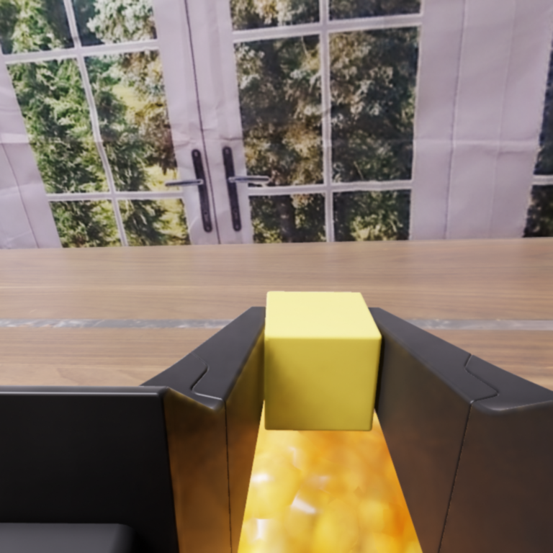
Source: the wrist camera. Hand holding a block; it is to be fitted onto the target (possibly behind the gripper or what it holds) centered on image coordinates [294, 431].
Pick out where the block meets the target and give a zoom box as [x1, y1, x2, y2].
[150, 220, 410, 480]
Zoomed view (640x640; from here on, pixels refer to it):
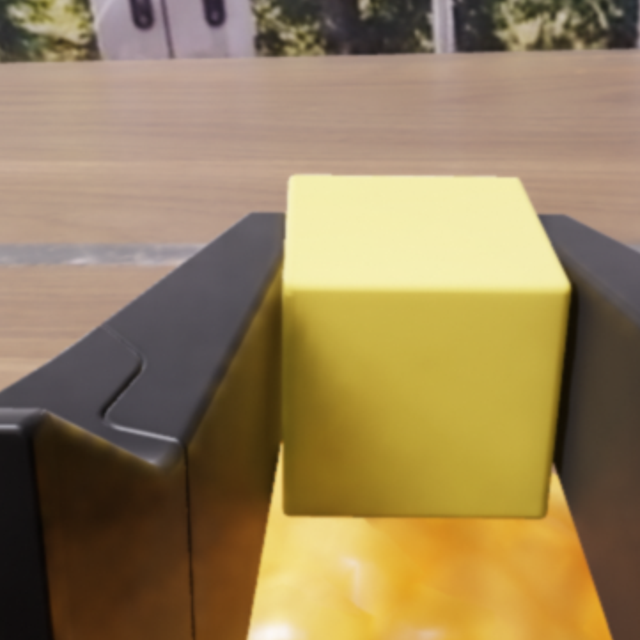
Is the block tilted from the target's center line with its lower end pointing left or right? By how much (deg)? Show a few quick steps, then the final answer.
Lower end at (404, 439)
20 mm back along its center line: (413, 266)
If it were straight, that would be at (396, 268)
The difference has a component of 17.2 px right
At about 10.39 px/mm, that's 17.2 / 10.39 = 1.7 mm
Its tail end leans asin(1.7 / 20) = 5° that way, so its lower end points left
Answer: left, 5°
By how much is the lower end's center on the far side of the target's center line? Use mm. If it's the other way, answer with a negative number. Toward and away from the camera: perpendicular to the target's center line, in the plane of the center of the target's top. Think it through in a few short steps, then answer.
Lower end at (404, 439), target at (357, 520)
Gap along the axis ≈ 16.4 mm
Pushed straight on, it lands at (410, 563)
Its miss has a component of 45.6 px to the near side
Scale that way ≈ 6.46 px/mm
Offset = 45.6 / 6.46 = 7.1 mm
Answer: -7.1
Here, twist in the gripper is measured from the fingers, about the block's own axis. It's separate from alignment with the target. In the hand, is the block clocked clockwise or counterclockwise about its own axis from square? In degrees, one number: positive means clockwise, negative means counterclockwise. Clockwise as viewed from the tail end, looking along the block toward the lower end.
0
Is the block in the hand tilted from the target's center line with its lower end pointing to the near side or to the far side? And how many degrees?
near side, 1°
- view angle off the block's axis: 54°
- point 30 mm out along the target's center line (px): (340, 292)
